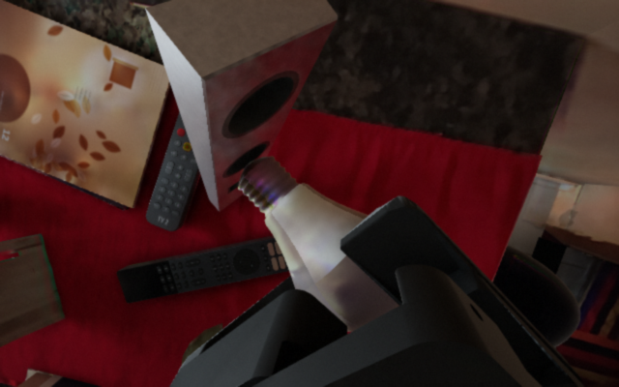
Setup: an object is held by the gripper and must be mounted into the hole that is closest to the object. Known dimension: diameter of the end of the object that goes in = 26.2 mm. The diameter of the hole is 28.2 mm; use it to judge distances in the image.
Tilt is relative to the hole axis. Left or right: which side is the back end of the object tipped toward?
Right
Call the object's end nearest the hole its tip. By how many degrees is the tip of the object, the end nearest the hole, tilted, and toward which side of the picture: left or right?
4.9° to the left
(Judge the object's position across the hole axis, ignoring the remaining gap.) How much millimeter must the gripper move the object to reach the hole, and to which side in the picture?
0.9 mm to the right
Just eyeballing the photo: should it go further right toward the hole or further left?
It should go further right.
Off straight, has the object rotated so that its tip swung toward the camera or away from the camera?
Away from the camera
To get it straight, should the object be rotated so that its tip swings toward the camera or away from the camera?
Toward the camera
